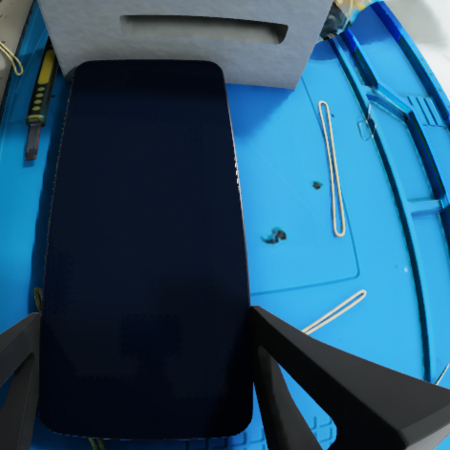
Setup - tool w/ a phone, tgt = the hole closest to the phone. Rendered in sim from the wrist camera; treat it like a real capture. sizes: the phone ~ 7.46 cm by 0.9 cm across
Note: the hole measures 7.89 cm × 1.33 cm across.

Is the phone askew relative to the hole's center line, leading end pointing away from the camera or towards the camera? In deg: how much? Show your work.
If it were straight, the phone would be seen about 44° from end-on
It's seen about 43° from end-on
Its tail end leans 44 - 43 = 1° towards the camera, so its leading end points away from the camera
=> away, 1 degree
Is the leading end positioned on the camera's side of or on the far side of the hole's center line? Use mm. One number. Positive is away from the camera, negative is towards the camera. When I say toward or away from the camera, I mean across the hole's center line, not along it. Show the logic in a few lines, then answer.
Leading end at [148, 64], hole at [204, 27]
Gap along the axis ≈ 2.6 mm
Pushed straight in, it lands at [148, 60]
Its miss has a component of 34.6 px away from the camera
Scale that way ≈ 1.5 px/mm
Offset = 34.6 / 1.5 = 23.1 mm
=> +23.1
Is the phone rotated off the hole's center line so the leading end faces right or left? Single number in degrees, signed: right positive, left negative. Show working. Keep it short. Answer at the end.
Leading end at [148, 64]
50 mm back along its center line: [147, 145]
If it were straight, that would be at [141, 146]
The difference has a component of 6.3 px right
At about 2.34 px/mm, that's 6.3 / 2.34 = 2.7 mm
Its tail end leans asin(2.7 / 50) = 3° that way, so its leading end points left
=> -3
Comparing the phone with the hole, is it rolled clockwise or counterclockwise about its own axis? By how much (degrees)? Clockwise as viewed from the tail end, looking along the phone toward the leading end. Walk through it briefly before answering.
Across its leading end, its midline runs from [84, 65] to [213, 65]
Matched to the hole, that would run from [84, 67] to [213, 64]
So it's rolled about 2° clockwise
=> clockwise, 2 degrees
